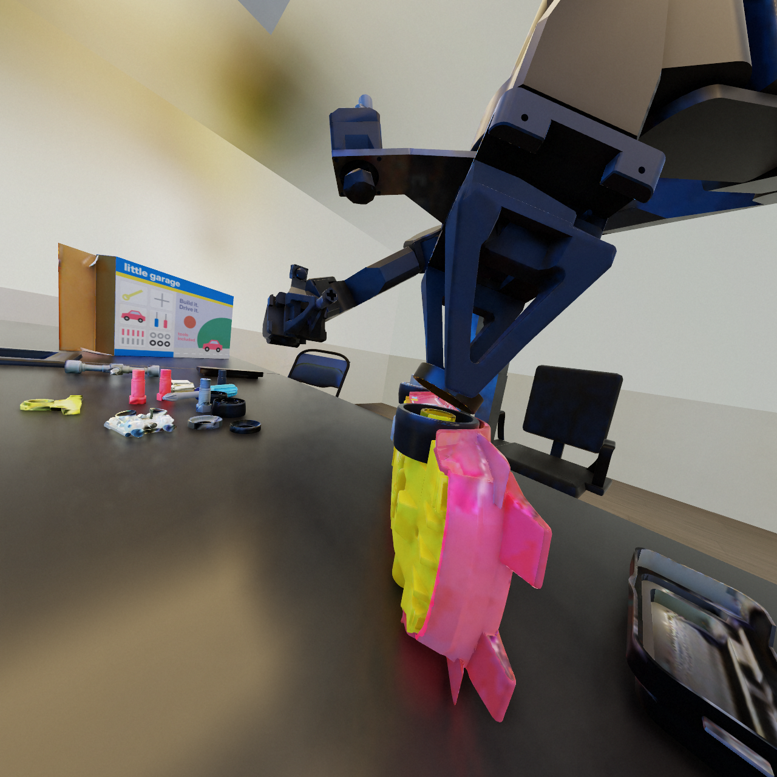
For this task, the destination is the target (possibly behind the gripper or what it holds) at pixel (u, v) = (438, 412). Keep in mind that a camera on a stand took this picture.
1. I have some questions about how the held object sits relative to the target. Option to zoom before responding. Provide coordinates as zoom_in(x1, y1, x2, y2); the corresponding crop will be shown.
zoom_in(380, 310, 490, 420)
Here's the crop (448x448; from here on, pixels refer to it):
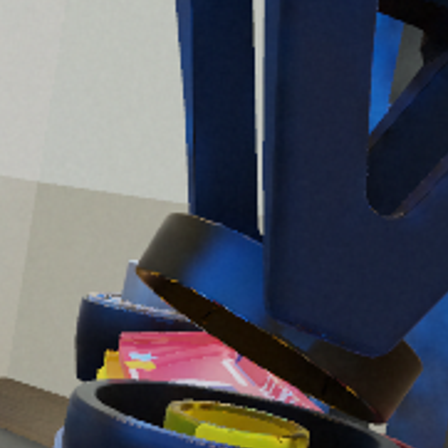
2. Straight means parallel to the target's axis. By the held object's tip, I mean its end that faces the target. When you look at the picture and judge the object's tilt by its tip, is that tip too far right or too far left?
The tip is too far left.
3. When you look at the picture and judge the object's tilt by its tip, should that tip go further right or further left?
The tip should go further right.
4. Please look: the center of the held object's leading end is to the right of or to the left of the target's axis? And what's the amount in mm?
0 mm
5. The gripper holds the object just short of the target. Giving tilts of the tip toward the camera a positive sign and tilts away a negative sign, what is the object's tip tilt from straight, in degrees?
+14°
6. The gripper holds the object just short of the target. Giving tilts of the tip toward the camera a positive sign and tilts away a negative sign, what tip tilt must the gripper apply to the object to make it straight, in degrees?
-14°
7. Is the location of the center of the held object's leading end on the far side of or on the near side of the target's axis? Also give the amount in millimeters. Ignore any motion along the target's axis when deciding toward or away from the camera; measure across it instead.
near side, 6 mm
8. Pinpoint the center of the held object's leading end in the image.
(254, 346)
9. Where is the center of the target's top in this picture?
(237, 417)
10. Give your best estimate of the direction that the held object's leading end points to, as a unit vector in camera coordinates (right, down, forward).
[-0.55, 0.84, -0.02]
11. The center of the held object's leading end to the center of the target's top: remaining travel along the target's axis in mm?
11 mm
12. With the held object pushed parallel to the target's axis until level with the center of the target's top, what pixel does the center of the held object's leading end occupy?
(239, 426)
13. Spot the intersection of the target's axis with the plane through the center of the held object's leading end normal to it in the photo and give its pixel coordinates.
(252, 341)
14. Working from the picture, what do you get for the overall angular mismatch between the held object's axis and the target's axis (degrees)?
26°
